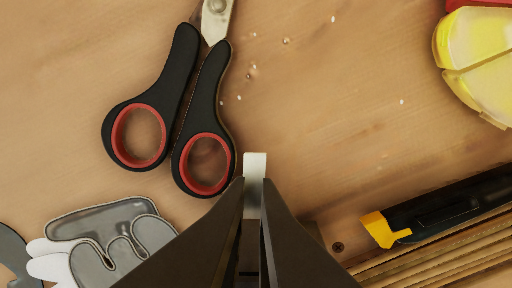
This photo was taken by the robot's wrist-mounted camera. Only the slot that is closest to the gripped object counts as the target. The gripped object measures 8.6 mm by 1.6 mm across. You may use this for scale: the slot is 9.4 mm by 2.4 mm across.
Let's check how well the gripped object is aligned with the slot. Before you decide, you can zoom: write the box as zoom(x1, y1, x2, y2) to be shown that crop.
zoom(150, 118, 320, 288)
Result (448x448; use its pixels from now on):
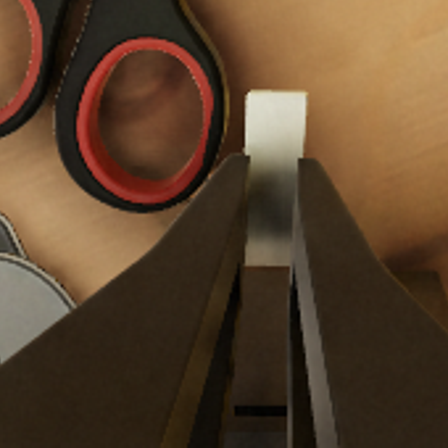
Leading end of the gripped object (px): (267, 263)
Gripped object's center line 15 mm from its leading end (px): (271, 182)
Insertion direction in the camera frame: [0.01, 0.98, 0.22]
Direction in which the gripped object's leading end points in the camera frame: [-0.04, 0.90, 0.43]
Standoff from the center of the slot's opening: 20 mm
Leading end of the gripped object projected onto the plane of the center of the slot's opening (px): (269, 376)
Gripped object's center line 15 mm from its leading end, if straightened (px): (266, 171)
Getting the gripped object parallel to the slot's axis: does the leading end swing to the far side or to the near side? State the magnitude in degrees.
13° to the near side
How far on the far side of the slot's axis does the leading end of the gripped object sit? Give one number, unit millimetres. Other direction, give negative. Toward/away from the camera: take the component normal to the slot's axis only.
8
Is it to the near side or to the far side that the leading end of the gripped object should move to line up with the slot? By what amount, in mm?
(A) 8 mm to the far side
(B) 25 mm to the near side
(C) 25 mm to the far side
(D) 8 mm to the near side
D
